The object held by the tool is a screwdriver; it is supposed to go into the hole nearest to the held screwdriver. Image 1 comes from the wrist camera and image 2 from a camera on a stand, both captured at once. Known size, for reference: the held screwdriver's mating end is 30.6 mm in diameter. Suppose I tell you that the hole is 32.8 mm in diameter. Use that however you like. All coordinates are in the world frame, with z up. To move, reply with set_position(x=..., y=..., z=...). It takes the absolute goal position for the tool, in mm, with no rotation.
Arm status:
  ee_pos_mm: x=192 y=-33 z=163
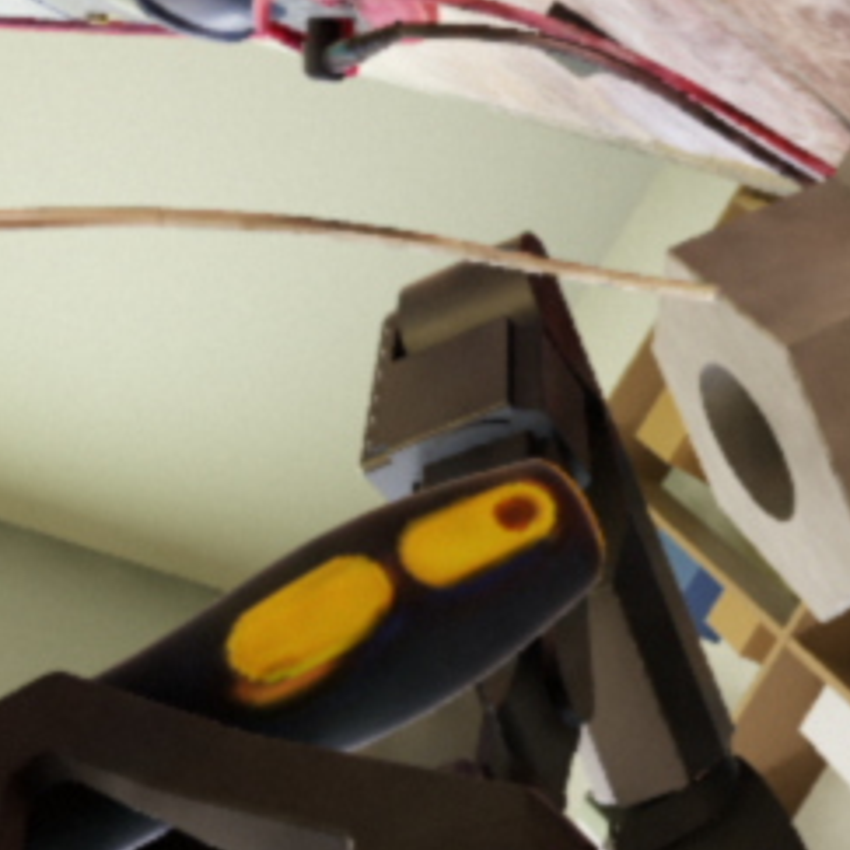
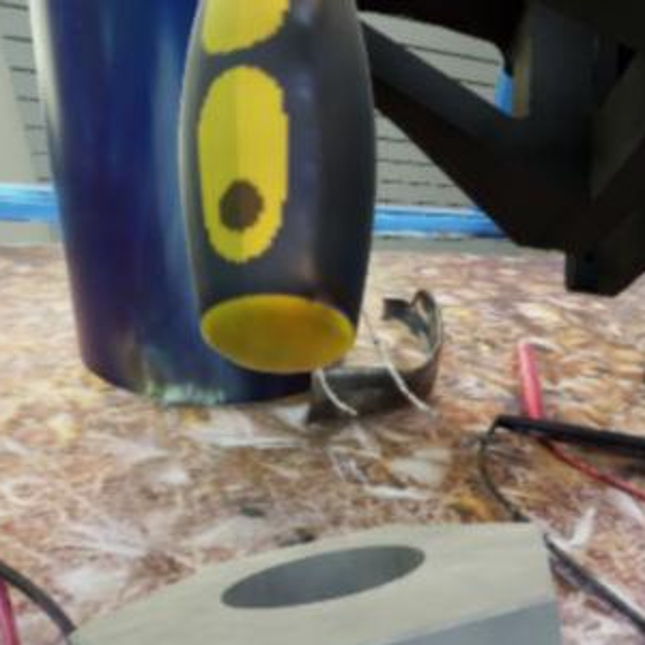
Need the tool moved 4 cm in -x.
set_position(x=152, y=-33, z=163)
